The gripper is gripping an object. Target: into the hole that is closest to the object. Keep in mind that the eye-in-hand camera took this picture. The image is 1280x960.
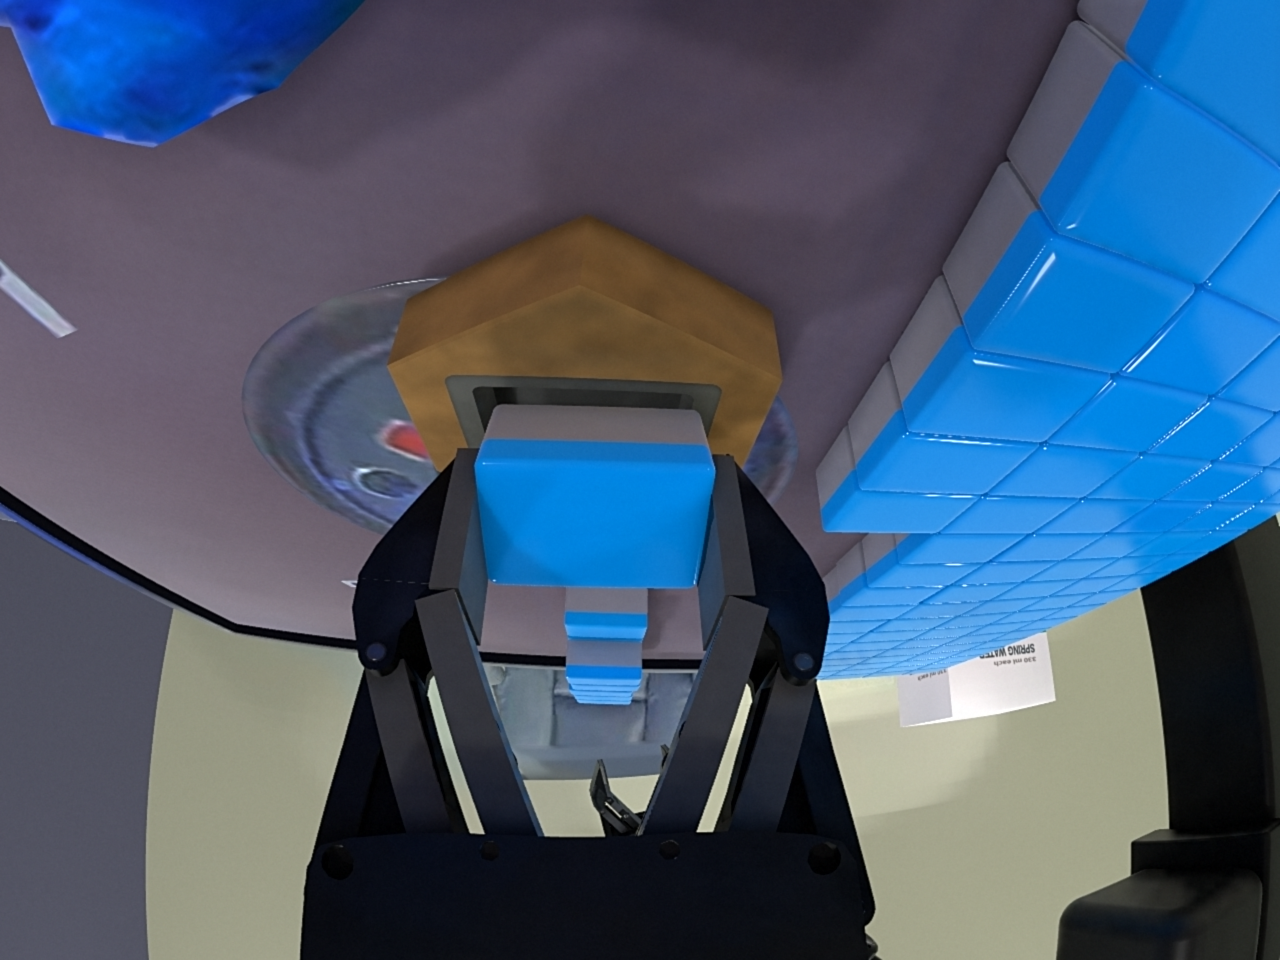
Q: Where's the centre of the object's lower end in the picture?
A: [595, 467]
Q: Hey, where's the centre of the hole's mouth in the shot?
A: [583, 432]
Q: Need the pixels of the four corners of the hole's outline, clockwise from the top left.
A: [470, 386], [695, 394], [675, 470], [494, 463]
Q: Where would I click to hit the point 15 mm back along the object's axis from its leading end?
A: [594, 501]
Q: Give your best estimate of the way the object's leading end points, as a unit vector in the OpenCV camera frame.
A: [-0.05, -0.56, 0.83]
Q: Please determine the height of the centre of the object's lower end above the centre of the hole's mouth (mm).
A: 12 mm
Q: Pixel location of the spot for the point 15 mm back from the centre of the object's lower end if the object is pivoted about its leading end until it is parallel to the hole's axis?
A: [592, 520]
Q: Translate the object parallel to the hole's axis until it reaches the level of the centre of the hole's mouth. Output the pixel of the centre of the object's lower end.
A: [597, 428]
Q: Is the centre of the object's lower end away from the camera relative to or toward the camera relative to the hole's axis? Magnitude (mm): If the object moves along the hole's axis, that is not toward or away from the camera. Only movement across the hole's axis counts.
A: Toward, 2 mm
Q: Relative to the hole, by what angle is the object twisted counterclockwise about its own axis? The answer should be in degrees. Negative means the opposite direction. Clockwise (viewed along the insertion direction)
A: 0
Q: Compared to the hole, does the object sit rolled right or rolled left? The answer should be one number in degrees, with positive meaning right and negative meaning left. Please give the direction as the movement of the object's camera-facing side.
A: 0
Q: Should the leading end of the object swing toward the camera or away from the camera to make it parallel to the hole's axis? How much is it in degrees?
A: Toward, 30°
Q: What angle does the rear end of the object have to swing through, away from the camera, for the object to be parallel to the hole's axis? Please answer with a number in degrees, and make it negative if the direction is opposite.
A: 30
